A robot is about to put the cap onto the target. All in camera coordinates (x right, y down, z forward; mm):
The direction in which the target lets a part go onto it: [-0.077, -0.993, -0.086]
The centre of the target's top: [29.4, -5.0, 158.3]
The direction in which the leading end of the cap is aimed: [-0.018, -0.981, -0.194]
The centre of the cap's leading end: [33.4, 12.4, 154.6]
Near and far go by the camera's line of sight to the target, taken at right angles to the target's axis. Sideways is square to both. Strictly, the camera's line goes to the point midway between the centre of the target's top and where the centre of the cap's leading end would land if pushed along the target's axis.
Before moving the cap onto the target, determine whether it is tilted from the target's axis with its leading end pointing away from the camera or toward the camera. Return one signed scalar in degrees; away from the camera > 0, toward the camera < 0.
-5.5
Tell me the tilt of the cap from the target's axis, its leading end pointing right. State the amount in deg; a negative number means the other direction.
4.5
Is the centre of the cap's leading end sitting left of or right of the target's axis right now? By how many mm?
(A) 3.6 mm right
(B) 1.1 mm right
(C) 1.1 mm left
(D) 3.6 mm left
A
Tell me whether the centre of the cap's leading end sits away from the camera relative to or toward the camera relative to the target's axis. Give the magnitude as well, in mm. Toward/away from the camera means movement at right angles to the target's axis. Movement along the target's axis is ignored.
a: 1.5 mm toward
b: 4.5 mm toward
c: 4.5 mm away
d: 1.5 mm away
b
